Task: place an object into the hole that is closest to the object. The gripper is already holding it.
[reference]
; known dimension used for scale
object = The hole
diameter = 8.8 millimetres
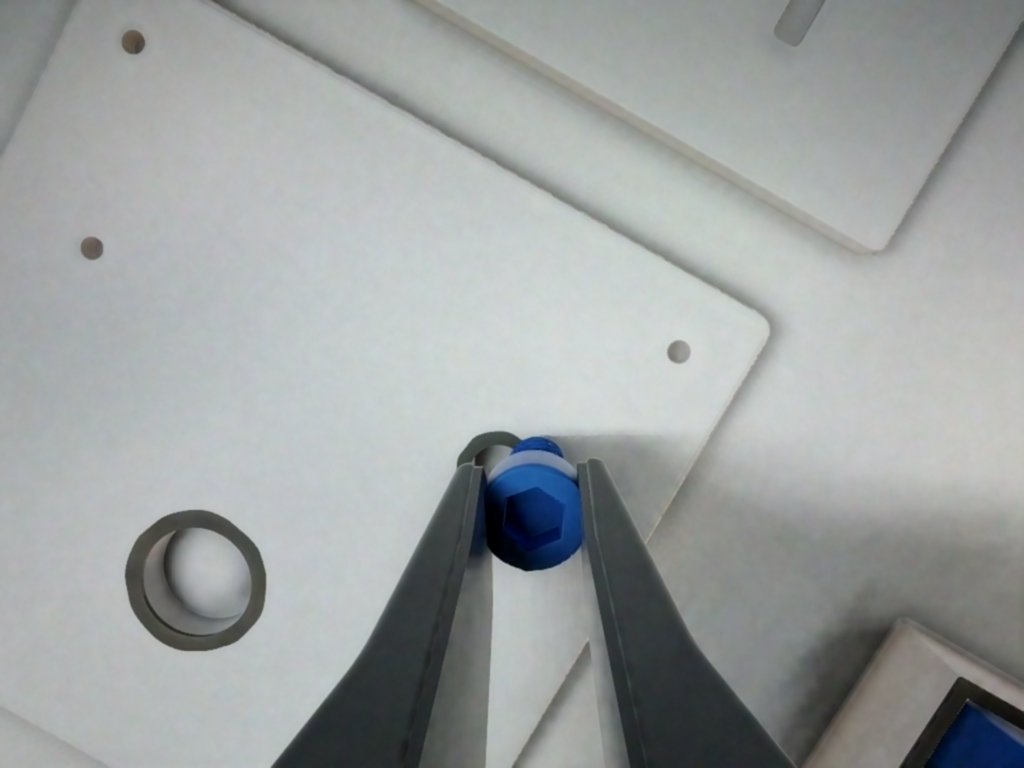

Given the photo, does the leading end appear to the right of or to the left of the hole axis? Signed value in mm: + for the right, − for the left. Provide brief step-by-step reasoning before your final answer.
Leading end at (536, 463), hole at (498, 474)
Gap along the axis ≈ 1.2 mm
Pushed straight in, it lands at (536, 461)
Its miss has a component of 37.7 px to the right
Scale that way ≈ 6.76 px/mm
Offset = 37.7 / 6.76 = 5.6 mm
Answer: 5.6
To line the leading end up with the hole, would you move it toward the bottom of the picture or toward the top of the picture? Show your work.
Leading end at (536, 463), hole at (498, 474)
Gap along the axis ≈ 1.2 mm
Pushed straight in, it lands at (536, 461)
Its miss has a component of 12.9 px toward the top of the picture
Scale that way ≈ 6.66 px/mm
Offset = 12.9 / 6.66 = 1.9 mm
Answer: Down
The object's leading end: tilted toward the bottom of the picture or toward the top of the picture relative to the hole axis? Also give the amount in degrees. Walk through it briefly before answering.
Leading end at (536, 463)
20 mm back along its center line: (534, 499)
If it were straight, that would be at (534, 493)
The difference has a component of 5.9 px toward the bottom of the picture
At about 7.91 px/mm, that's 5.9 / 7.91 = 0.7 mm
Its rear end leans asin(0.7 / 20) = 2° that way, so its leading end points toward the top of the picture
Answer: Up, 2 deg
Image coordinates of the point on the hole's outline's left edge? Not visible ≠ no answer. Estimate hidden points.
(468, 474)
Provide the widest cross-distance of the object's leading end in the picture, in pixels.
57 px
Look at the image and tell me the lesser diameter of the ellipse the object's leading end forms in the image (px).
55 px
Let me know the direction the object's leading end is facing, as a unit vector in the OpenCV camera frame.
[0.04, -0.14, 0.99]
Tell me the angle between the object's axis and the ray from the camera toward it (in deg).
13 deg
